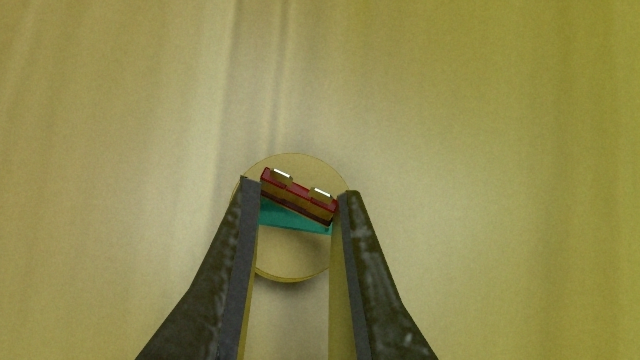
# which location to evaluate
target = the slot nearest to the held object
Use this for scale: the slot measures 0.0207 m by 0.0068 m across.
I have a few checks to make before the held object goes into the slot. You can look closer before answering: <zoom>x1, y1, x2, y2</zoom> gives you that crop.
<zoom>210, 140, 370, 300</zoom>
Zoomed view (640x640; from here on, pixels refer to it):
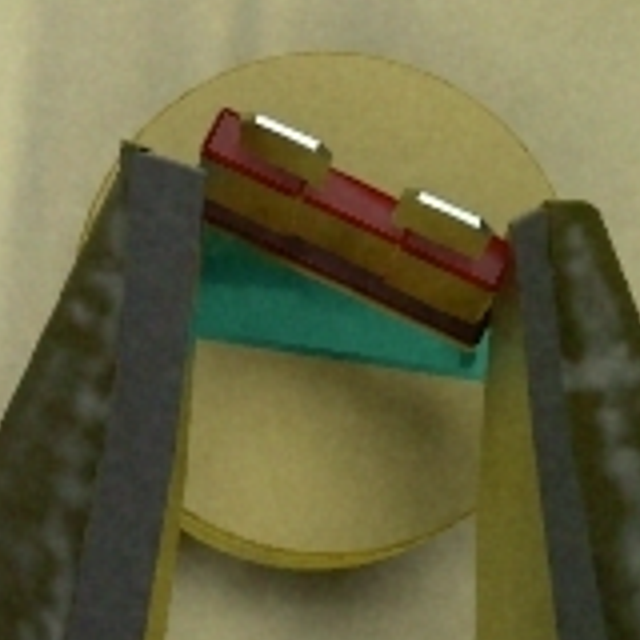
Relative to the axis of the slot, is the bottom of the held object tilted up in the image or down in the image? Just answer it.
Down
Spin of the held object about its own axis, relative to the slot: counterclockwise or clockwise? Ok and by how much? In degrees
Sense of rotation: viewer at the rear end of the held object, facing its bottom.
Clockwise, 17.1°
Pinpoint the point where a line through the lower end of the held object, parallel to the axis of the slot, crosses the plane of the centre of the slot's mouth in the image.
[322, 298]
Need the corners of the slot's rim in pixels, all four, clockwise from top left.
[186, 225], [487, 272], [474, 371], [169, 325]
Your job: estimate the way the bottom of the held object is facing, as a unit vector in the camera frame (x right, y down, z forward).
[-0.10, 0.23, 0.97]
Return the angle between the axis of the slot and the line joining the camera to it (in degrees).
9.0°
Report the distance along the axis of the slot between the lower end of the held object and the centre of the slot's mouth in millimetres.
Hard to tell when looking along the axis: about 19 to 37 mm. A look from the side would help.
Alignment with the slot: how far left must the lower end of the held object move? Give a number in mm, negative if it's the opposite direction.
-0.5
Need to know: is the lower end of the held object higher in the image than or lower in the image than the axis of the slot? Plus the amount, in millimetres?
0.0 mm
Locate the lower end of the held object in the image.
[344, 243]
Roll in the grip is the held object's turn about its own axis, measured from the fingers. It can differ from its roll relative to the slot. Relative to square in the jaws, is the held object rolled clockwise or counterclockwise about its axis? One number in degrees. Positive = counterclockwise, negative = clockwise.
-21.1
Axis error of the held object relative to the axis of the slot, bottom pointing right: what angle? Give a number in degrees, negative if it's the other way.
0.2
